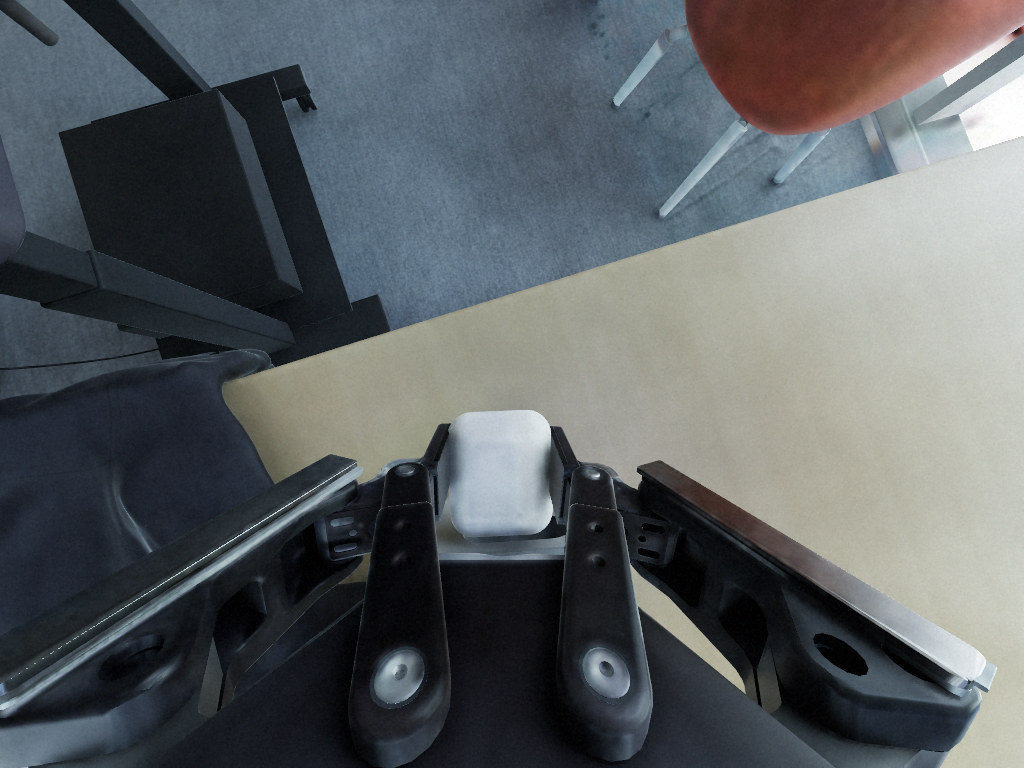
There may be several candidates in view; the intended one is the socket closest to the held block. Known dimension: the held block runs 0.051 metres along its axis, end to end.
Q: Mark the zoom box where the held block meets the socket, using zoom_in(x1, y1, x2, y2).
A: zoom_in(370, 330, 620, 580)
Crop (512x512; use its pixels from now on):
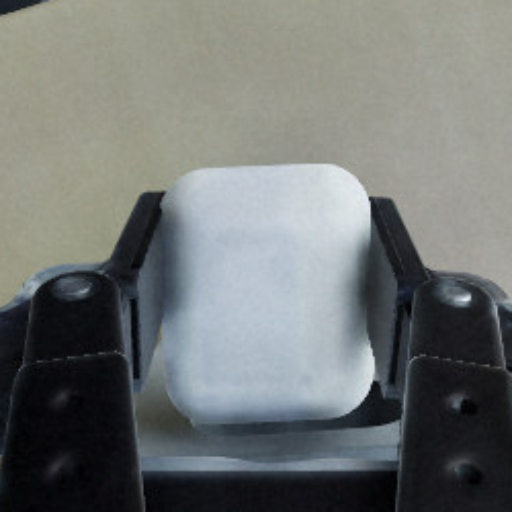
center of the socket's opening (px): (301, 405)
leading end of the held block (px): (270, 412)
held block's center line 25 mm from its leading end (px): (266, 294)
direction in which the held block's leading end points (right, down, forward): [0.03, 1.00, 0.09]
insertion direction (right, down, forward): [0.05, 1.00, -0.06]
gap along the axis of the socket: 1.1 mm
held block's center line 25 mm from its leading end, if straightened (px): (264, 289)
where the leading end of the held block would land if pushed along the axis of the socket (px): (271, 417)

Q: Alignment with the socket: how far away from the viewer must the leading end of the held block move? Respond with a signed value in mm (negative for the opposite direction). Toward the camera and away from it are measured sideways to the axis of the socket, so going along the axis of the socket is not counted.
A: 5.5

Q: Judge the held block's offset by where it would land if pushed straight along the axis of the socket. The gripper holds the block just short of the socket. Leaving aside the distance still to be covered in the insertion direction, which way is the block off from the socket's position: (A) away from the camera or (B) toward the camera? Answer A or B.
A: B

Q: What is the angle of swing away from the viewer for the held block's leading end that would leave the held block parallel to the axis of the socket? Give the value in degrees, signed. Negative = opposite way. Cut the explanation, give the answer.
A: -9
